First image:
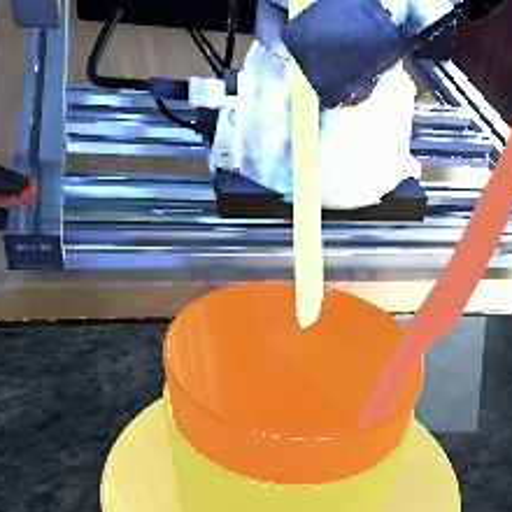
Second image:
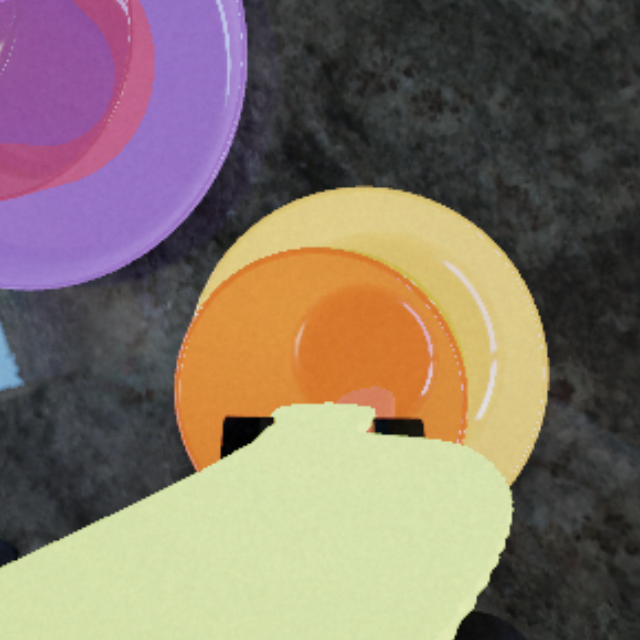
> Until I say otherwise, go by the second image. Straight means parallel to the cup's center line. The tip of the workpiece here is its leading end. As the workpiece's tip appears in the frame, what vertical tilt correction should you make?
Tip tilted up
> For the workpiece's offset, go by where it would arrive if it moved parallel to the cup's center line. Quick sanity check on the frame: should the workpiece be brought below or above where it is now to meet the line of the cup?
Above
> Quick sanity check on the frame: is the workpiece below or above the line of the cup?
Below
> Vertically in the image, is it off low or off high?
Low
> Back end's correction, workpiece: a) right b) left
b
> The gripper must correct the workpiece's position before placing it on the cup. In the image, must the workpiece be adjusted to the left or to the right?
To the left
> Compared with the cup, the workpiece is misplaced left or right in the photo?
Right
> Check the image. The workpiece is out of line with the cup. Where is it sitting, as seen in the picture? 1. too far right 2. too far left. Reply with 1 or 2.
1
